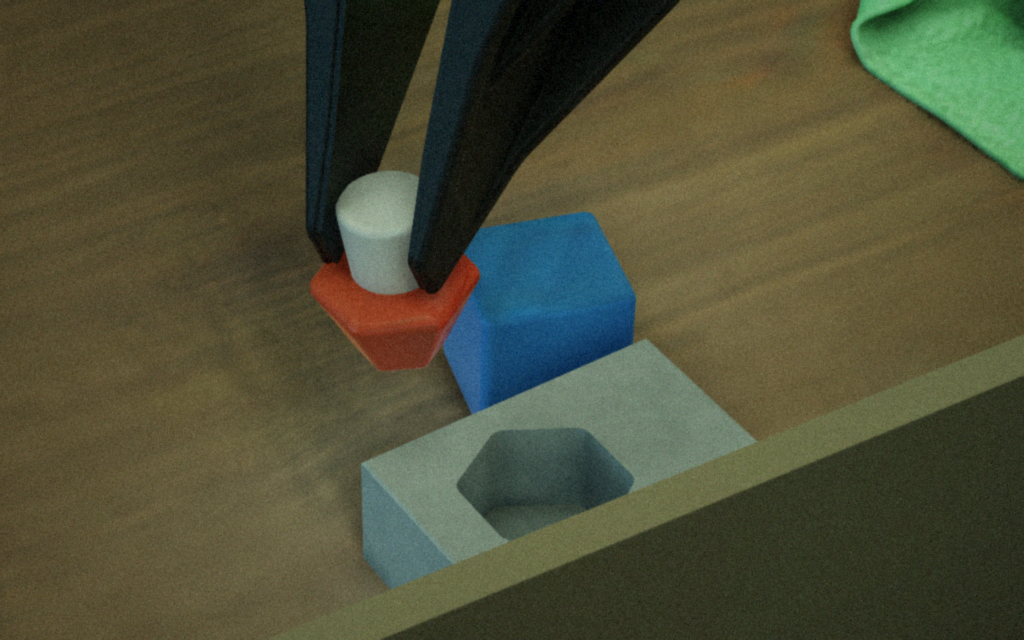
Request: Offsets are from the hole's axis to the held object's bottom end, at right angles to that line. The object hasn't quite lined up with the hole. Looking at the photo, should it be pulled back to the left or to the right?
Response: It should be pulled back to the right.
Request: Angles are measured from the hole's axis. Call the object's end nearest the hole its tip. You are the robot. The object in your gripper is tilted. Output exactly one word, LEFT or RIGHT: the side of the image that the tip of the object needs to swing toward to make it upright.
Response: LEFT
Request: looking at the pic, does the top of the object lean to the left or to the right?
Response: left
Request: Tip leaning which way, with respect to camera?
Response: Away from the camera.
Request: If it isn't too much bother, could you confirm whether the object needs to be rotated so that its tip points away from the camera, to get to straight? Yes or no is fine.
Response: No
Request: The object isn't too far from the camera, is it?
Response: Yes, it is.
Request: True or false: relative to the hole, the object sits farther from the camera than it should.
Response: True
